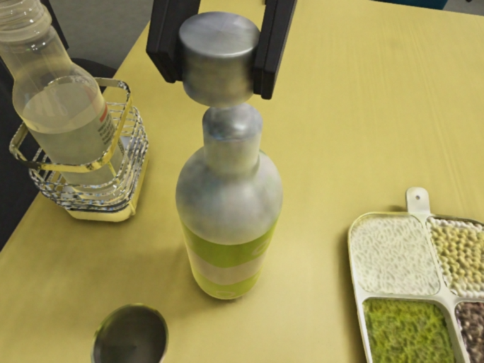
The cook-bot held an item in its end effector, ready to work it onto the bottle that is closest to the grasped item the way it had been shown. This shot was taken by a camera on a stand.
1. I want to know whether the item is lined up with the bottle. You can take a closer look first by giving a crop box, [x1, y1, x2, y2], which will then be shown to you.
[130, 0, 310, 180]
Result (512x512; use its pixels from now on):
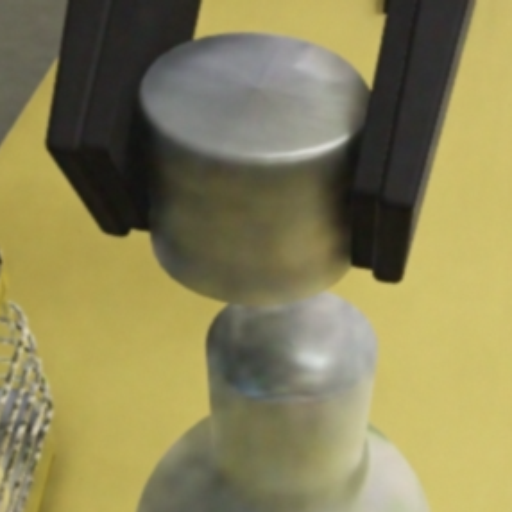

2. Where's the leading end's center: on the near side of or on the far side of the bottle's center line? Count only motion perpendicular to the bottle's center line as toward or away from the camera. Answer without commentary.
far side

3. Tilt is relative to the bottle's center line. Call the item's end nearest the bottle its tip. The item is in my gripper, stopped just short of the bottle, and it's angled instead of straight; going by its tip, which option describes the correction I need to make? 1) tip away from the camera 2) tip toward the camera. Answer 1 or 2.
1

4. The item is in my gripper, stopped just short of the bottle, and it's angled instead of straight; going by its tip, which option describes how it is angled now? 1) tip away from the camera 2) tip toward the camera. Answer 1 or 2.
2

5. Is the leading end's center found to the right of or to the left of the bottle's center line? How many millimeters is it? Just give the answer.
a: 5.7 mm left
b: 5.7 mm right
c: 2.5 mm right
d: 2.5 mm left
a

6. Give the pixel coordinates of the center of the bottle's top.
[292, 344]

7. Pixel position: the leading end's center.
[255, 242]

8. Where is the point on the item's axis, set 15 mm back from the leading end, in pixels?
[256, 144]

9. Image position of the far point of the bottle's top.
[292, 284]

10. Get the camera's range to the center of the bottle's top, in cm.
14.1 cm

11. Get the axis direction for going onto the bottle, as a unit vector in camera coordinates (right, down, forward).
[-0.05, 0.56, 0.83]

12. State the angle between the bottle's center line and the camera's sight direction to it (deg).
45 degrees

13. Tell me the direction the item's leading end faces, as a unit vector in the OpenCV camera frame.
[-0.06, 0.58, 0.81]

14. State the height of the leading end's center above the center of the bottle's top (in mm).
18.0 mm

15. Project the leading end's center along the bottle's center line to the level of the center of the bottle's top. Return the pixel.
[256, 336]

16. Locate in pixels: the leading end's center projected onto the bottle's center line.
[296, 251]

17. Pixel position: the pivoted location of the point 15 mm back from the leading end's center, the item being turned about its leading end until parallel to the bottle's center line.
[254, 146]
